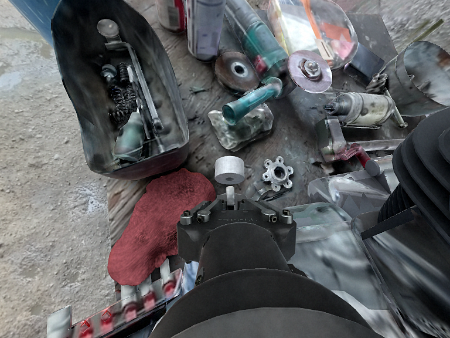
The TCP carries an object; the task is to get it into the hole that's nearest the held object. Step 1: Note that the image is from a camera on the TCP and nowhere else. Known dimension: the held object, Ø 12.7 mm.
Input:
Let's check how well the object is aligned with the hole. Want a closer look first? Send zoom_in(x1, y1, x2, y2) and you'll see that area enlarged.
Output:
zoom_in(180, 140, 280, 240)
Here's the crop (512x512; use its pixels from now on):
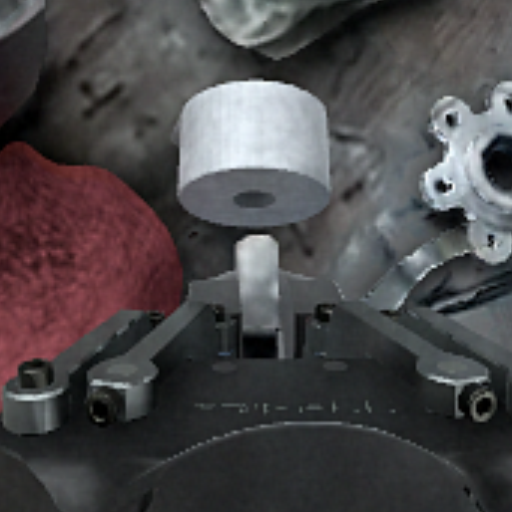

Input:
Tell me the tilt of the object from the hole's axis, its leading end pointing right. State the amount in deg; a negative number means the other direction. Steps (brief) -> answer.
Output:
Leading end at (256, 239)
30 mm back along its center line: (258, 341)
If it were straight, that would be at (257, 340)
The difference has a component of 1.4 px right
At about 3.52 px/mm, that's 1.4 / 3.52 = 0.4 mm
Its tail end leans asin(0.4 / 30) = 1° that way, so its leading end points left
Answer: -1

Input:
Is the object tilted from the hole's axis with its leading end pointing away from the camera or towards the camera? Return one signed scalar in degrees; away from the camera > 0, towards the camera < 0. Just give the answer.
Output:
-2

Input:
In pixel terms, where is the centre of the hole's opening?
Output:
(254, 199)

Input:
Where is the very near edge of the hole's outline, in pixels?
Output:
(254, 190)

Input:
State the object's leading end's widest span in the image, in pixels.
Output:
42 px

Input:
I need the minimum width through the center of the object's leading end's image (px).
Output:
13 px

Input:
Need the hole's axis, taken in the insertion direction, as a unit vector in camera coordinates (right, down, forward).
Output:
[0.01, -0.89, 0.46]

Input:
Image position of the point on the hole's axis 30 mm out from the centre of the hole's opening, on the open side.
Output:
(254, 293)

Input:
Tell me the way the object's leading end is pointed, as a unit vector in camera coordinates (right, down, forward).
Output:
[-0.01, -0.91, 0.42]

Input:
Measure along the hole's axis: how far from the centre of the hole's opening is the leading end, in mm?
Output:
14.5 mm

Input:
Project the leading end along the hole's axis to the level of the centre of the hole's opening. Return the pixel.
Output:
(256, 195)
